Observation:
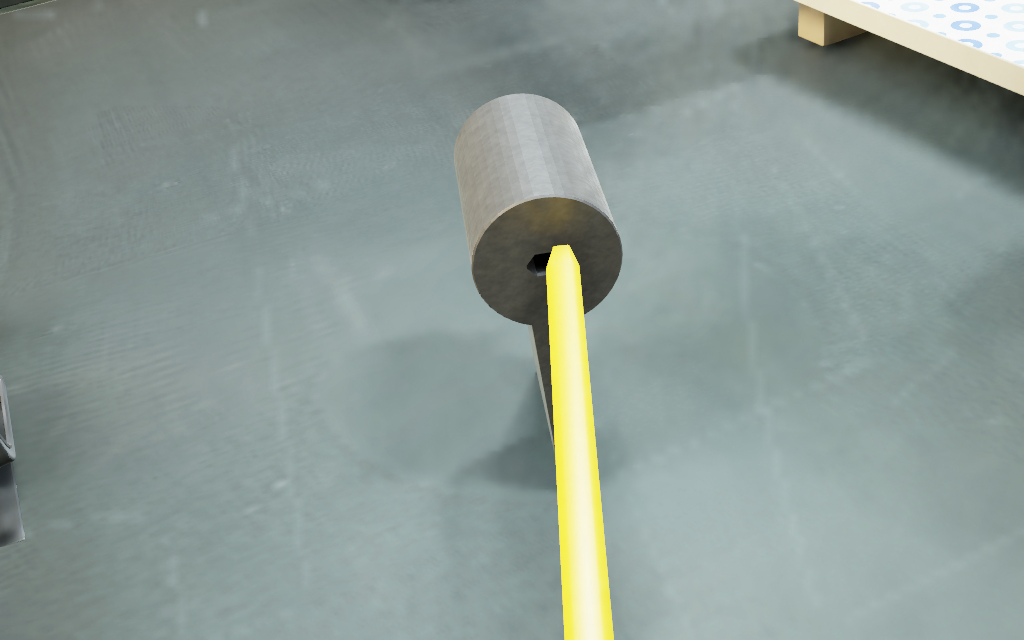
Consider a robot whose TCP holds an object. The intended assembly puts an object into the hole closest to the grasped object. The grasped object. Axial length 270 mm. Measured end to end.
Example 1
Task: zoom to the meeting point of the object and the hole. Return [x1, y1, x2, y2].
[470, 170, 650, 350]
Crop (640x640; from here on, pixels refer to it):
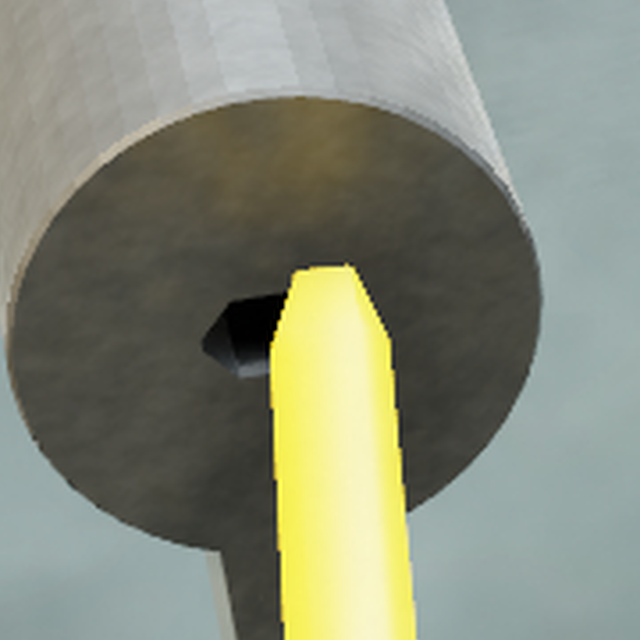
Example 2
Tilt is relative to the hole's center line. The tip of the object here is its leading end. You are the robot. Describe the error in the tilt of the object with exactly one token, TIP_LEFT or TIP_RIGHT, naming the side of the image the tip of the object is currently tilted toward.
TIP_RIGHT
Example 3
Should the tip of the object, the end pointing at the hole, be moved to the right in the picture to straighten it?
No
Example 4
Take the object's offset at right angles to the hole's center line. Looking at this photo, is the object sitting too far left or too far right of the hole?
It's sitting too far right.
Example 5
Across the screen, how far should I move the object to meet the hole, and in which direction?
4 mm to the left
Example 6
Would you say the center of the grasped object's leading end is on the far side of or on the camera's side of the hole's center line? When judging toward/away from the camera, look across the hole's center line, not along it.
Camera's side
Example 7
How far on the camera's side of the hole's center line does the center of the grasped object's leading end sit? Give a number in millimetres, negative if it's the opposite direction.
+6
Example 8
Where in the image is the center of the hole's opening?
[276, 333]
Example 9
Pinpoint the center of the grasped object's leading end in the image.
[324, 272]
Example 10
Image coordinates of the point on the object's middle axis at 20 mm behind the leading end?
[338, 472]
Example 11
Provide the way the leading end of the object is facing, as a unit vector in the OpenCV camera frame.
[0.00, -0.58, 0.81]
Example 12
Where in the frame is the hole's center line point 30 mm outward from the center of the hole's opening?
[355, 626]
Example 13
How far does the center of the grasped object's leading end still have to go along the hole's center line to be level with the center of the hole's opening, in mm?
4 mm
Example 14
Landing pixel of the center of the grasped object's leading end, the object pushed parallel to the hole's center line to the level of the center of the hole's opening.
[314, 236]
